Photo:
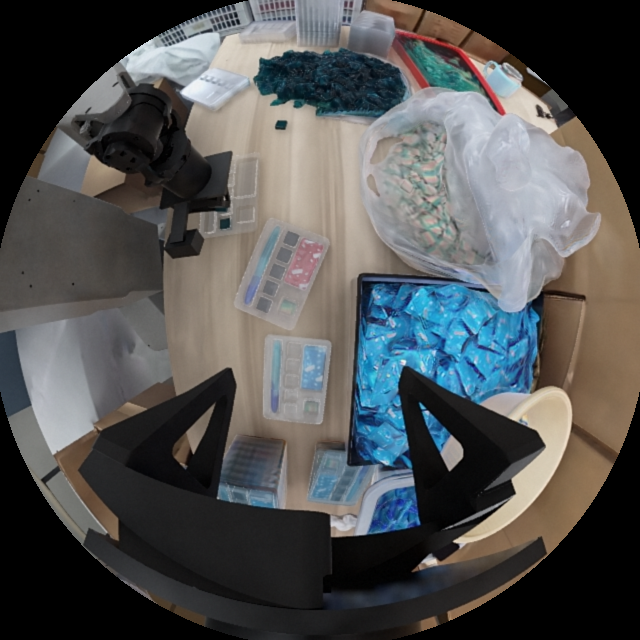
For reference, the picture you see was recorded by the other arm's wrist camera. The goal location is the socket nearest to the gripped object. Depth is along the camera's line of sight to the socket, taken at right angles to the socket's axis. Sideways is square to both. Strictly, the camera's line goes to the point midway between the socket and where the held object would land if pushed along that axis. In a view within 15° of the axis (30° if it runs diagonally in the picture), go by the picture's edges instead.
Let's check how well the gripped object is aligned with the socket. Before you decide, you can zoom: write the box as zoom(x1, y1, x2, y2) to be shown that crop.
zoom(180, 160, 280, 260)
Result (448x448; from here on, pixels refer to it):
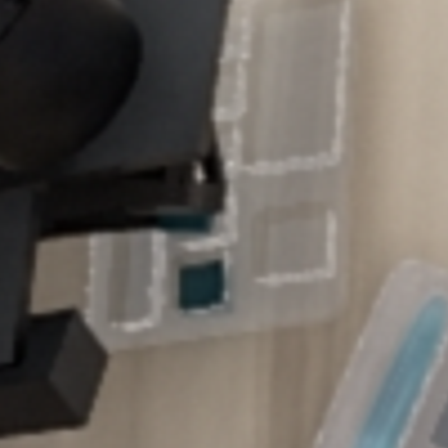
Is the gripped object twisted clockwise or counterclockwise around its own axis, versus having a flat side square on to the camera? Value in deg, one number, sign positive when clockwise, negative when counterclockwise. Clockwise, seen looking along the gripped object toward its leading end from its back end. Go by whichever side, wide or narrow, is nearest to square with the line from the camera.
-30
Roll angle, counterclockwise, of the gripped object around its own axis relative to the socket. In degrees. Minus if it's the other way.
-11
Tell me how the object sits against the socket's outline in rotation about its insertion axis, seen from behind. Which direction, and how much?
Clockwise, 11 degrees
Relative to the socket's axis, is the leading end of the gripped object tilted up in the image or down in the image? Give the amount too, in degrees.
Can't tell exactly from this view: probably between 6 degrees up and 32 degrees down. I'd look again from closer, or from another side.
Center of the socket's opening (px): (200, 211)
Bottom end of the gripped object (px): (193, 211)
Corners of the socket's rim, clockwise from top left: (175, 188), (230, 179), (226, 236), (171, 244)
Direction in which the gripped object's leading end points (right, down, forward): [-0.01, -0.17, 0.98]
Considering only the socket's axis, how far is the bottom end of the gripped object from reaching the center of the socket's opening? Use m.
Unclear from this far: probably 0.000 to 0.030 m. A closer look would settle it.
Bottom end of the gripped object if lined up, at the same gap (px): (200, 211)
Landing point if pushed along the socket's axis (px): (194, 212)
